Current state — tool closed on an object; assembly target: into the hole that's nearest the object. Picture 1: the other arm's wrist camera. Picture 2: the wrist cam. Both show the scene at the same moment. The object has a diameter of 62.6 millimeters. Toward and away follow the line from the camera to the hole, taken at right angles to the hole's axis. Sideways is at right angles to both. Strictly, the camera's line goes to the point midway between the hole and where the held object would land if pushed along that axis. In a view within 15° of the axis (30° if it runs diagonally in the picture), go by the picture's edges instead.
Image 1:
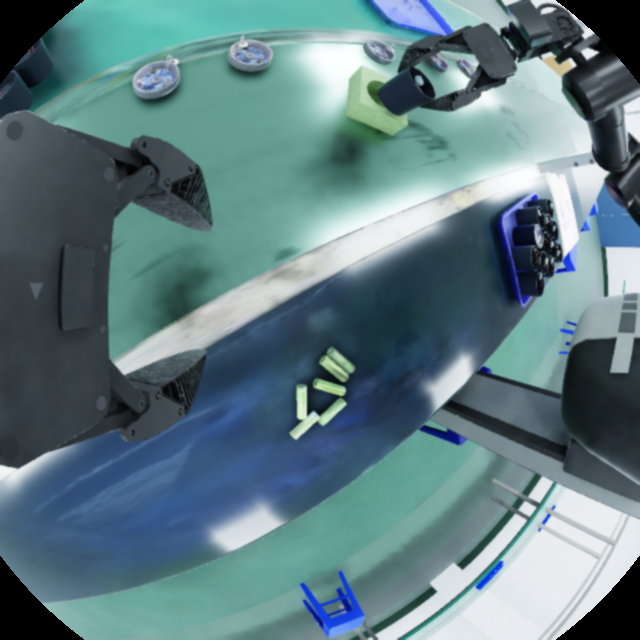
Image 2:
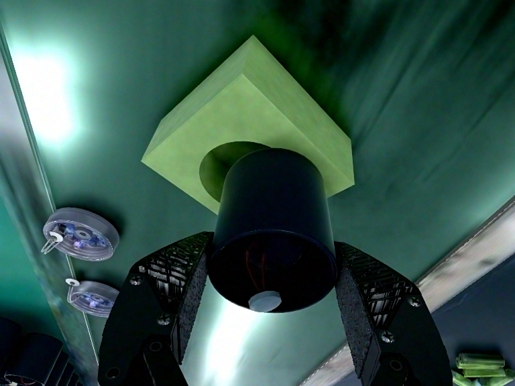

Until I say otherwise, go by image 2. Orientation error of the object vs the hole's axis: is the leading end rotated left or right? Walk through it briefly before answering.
Leading end at (274, 188)
50 mm back along its center line: (272, 247)
If it were straight, that would be at (265, 255)
The difference has a component of 5.1 px right
At about 1.89 px/mm, that's 5.1 / 1.89 = 2.7 mm
Its back end leans asin(2.7 / 50) = 3° that way, so its leading end points left
Answer: left

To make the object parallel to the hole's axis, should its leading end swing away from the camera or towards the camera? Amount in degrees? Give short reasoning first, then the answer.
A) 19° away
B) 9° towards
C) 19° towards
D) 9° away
Leading end at (274, 188)
50 mm back along its center line: (272, 247)
If it were straight, that would be at (265, 255)
The difference has a component of 8.2 px towards the camera
At about 1.07 px/mm, that's 8.2 / 1.07 = 7.7 mm
Its back end leans asin(7.7 / 50) = 9° that way, so its leading end points away from the camera
Answer: B
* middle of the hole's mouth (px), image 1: (383, 94)
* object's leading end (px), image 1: (391, 101)
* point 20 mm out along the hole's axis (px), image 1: (390, 88)
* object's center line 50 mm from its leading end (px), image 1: (413, 87)
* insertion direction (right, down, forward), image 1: [-0.40, -0.11, 0.91]
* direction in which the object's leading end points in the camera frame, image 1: [-0.54, -0.06, 0.84]
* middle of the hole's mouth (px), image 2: (248, 180)
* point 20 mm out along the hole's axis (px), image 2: (243, 203)
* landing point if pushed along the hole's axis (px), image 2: (274, 183)
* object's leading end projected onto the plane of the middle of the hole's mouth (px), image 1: (389, 102)

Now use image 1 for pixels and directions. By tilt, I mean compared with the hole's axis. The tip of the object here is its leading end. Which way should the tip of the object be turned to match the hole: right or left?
Right

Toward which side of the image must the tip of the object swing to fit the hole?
Right
